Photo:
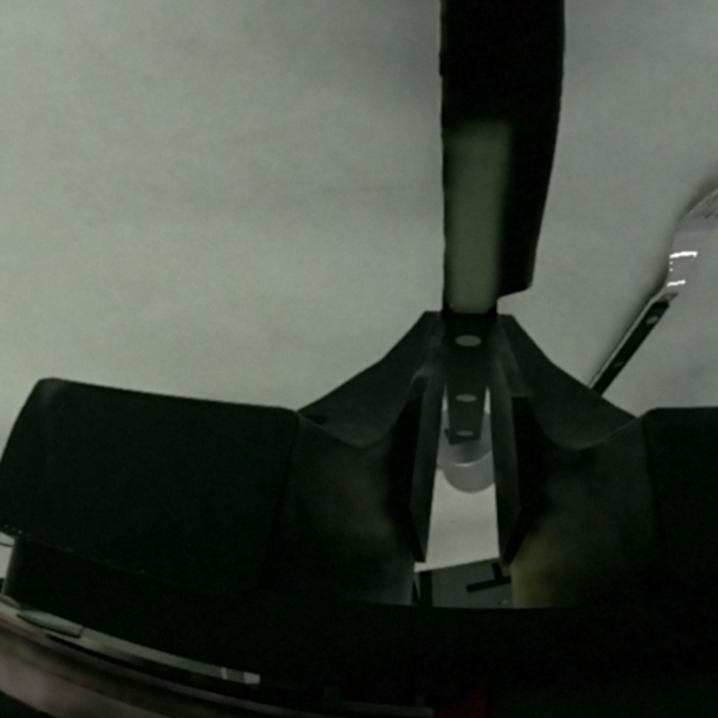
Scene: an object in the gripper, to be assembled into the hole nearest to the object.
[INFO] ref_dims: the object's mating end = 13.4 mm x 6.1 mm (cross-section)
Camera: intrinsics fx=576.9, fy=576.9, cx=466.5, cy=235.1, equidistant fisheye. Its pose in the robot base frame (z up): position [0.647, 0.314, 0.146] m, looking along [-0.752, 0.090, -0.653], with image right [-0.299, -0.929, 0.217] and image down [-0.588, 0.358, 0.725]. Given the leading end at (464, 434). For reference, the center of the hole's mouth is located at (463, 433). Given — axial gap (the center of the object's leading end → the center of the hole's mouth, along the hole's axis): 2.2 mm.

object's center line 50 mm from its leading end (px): (466, 397)
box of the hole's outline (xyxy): [443, 420, 483, 446]
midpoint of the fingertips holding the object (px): (469, 307)
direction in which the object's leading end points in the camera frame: [-0.02, 0.56, 0.83]
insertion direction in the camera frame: [0.08, 0.65, 0.75]
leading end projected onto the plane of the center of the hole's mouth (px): (465, 436)
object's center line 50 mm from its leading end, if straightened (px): (452, 382)
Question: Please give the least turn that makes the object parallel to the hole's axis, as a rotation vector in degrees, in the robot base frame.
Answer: [2, 7, 4]
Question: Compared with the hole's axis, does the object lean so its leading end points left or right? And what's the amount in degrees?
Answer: left, 4 degrees
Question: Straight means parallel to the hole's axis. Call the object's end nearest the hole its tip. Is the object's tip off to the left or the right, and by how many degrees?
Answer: The left, 4°
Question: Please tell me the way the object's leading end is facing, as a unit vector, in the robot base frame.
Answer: [-0.95, 0.29, -0.13]
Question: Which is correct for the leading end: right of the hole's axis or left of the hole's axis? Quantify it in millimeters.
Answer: right, 0.5 mm
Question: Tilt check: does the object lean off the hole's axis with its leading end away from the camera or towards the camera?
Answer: away
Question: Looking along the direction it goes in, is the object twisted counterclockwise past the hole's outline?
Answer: No.
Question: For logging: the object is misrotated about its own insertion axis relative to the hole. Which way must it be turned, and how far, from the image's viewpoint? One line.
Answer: counterclockwise 14 degrees
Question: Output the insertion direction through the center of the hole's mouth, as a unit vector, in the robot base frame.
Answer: [-0.97, 0.22, 0.00]
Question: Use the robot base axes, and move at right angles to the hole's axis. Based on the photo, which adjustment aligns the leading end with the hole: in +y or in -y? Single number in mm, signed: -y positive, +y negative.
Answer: -0.5
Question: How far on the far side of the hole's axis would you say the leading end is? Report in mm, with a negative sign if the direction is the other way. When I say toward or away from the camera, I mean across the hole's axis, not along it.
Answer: -1.6
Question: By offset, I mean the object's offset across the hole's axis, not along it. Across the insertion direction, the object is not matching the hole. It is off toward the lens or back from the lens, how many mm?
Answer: Toward the lens, 1.6 mm.
